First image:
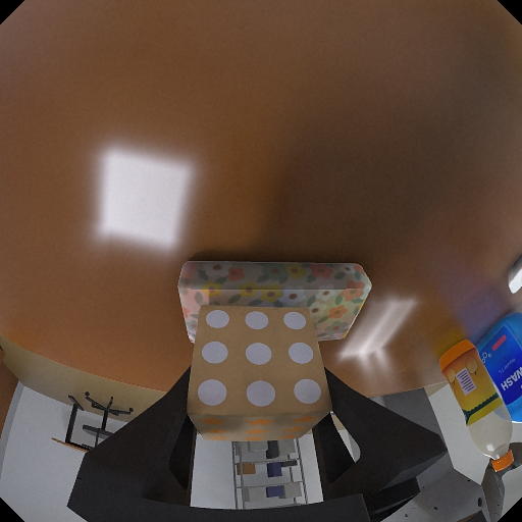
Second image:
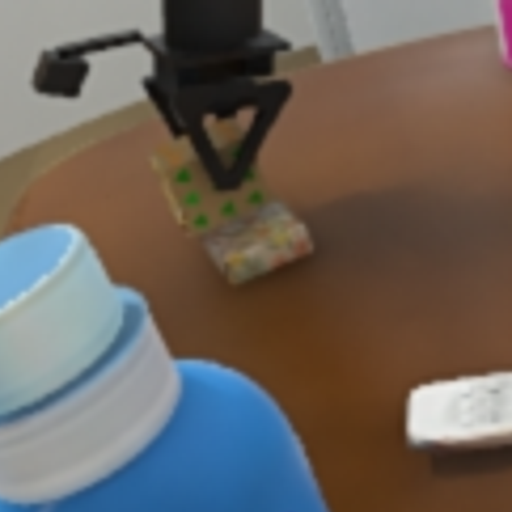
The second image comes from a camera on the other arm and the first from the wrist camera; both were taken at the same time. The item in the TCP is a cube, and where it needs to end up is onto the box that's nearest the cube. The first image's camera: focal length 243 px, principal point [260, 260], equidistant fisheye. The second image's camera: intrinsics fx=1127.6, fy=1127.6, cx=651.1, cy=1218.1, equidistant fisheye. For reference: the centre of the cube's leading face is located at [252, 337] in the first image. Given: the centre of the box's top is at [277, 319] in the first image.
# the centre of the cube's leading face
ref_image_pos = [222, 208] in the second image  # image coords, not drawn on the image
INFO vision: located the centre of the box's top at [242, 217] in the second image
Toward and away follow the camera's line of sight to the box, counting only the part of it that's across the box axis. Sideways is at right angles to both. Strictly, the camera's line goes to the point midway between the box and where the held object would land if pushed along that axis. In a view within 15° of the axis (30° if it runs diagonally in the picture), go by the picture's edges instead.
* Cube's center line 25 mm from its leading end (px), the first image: [253, 376]
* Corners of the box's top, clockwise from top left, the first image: [176, 285], [374, 285], [345, 339], [190, 344]
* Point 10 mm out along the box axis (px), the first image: [279, 334]
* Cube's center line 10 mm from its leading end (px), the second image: [218, 196]
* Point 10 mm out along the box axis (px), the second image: [238, 205]
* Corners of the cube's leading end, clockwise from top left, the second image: [174, 215], [252, 181], [273, 203], [191, 238]
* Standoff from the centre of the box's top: 6.2 mm
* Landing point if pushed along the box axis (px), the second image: [225, 215]
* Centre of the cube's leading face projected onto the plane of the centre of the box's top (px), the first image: [251, 328]
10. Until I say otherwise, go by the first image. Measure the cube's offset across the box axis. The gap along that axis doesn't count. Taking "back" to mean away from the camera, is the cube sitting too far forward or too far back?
too far back
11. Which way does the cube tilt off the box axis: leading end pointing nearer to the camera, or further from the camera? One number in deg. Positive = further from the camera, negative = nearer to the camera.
+1
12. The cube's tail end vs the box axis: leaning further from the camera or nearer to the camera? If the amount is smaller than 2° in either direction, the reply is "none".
none
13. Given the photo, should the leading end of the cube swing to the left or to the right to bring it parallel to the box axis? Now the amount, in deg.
2° left
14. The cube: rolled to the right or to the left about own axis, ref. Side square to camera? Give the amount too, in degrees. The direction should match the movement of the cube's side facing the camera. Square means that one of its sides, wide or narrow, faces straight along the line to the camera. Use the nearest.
5° right
